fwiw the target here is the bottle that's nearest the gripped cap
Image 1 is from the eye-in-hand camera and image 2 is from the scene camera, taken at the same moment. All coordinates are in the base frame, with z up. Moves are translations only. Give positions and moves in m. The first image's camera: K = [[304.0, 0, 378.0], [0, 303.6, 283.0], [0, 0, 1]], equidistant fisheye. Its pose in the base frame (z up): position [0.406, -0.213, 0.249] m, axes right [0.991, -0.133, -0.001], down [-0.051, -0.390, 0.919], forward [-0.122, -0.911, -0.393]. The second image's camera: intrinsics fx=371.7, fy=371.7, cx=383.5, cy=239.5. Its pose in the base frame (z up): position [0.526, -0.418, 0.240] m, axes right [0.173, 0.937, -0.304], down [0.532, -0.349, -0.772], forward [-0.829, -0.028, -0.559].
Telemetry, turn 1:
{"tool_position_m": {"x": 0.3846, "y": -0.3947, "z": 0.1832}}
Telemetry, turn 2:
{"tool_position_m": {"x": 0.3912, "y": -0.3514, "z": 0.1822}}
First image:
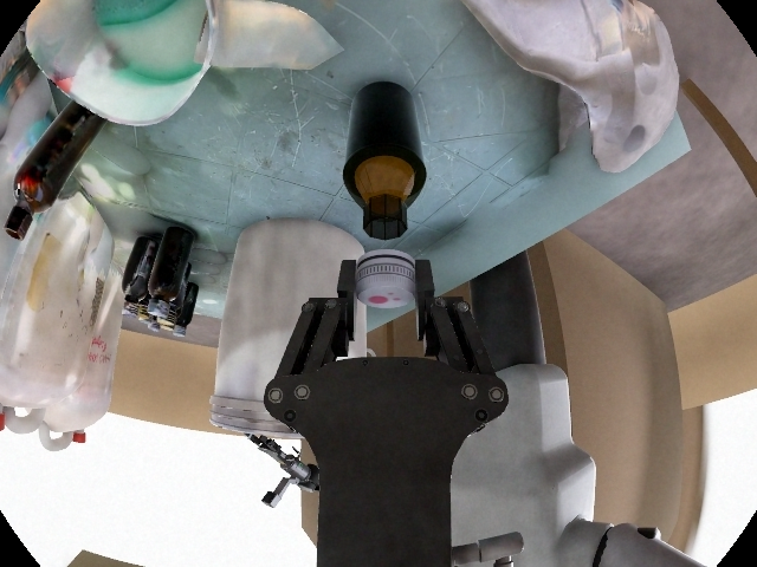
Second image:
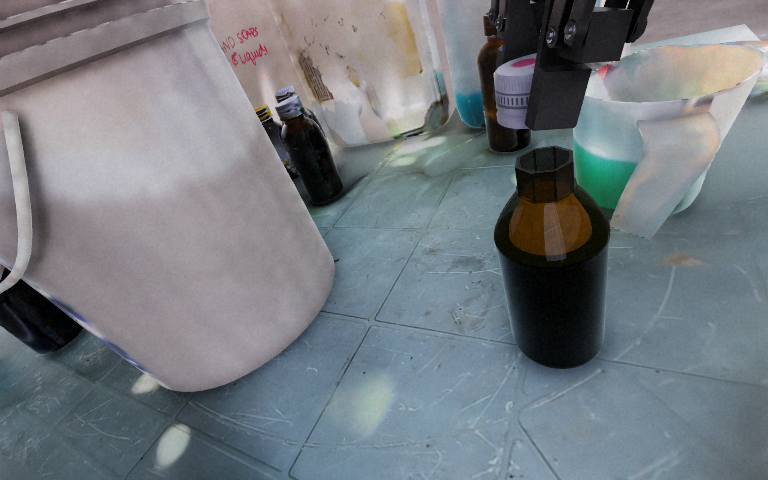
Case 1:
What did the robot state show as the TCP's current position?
{"x": 0.3912, "y": -0.3514, "z": 0.1822}
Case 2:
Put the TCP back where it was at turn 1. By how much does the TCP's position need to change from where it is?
{"x": -0.0066, "y": -0.0433, "z": 0.0010}
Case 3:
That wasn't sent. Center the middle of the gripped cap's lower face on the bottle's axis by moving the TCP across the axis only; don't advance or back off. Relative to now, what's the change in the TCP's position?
{"x": 0.0000, "y": 0.0017, "z": 0.0000}
